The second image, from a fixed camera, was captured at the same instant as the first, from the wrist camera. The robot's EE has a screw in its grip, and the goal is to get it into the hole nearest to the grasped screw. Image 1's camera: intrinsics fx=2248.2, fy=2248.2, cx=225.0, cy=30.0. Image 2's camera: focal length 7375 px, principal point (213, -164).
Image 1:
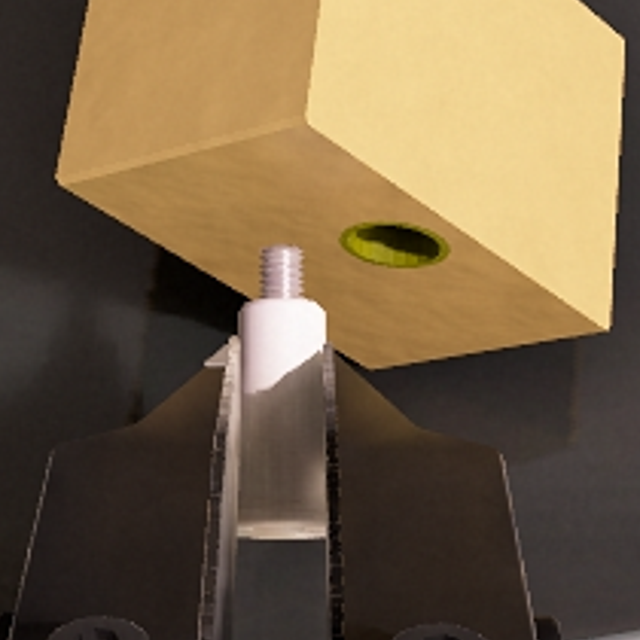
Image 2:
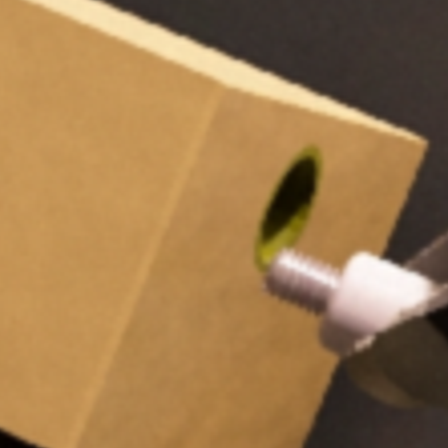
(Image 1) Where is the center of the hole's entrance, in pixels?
(394, 245)
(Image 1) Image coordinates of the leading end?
(281, 246)
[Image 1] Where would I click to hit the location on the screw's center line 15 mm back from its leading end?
(281, 426)
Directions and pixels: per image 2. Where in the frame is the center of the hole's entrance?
(288, 209)
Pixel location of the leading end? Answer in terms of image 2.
(269, 267)
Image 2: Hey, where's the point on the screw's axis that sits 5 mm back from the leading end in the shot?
(335, 297)
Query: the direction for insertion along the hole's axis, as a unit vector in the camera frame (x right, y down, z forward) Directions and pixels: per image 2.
[-0.86, -0.36, 0.35]
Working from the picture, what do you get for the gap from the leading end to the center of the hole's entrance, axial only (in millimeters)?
4
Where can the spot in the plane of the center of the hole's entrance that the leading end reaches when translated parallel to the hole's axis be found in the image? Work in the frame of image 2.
(219, 245)
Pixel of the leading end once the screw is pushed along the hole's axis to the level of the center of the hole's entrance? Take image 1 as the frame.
(287, 204)
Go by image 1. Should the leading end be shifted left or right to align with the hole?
Right
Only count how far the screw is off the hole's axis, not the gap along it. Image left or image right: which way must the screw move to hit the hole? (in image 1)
Image right
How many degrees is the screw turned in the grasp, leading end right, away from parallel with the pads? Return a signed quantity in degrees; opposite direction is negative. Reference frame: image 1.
0
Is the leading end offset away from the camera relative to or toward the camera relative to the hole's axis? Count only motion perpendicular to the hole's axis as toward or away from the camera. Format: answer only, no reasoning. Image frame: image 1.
Toward
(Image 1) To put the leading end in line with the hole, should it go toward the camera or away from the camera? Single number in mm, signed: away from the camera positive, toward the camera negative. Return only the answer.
+6
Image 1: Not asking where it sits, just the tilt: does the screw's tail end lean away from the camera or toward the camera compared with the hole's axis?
Away
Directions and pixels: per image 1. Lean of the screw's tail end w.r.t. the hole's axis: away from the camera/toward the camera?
Away
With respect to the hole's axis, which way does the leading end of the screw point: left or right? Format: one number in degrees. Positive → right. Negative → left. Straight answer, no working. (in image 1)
-7
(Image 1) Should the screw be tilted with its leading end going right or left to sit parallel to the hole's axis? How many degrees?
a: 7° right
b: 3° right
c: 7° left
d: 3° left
a
